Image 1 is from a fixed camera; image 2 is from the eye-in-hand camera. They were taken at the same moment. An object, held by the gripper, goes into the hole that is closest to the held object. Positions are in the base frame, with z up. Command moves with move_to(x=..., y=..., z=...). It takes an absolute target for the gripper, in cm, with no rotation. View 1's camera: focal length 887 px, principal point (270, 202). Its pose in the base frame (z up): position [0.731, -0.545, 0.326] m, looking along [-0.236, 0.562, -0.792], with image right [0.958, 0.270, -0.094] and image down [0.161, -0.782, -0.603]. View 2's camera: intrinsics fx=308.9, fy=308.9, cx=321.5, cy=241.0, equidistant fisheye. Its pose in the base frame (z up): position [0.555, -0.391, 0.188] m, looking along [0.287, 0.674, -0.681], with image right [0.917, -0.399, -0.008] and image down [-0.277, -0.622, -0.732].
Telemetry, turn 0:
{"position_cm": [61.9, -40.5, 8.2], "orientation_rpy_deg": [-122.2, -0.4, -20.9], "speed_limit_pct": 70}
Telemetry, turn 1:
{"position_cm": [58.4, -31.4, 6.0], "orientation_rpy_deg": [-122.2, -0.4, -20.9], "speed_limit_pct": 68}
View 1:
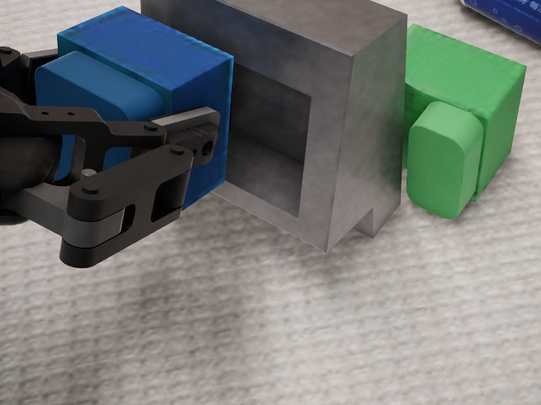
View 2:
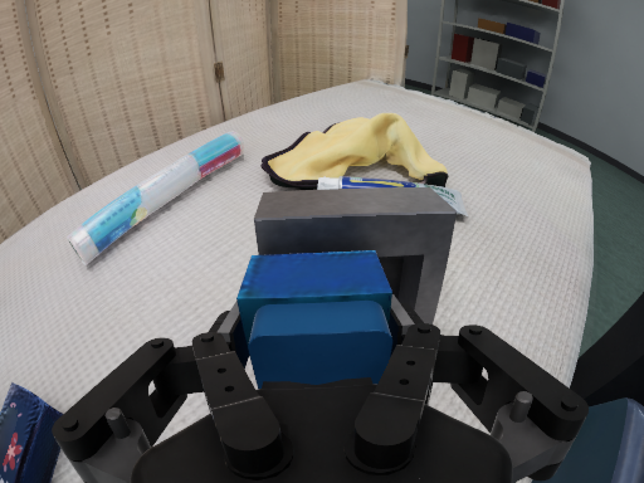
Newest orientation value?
[-122.2, -0.4, -20.9]
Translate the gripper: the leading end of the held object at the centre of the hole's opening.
move_to(x=61.5, y=-31.7, z=4.6)
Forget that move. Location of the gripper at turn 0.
[61.9, -40.5, 8.2]
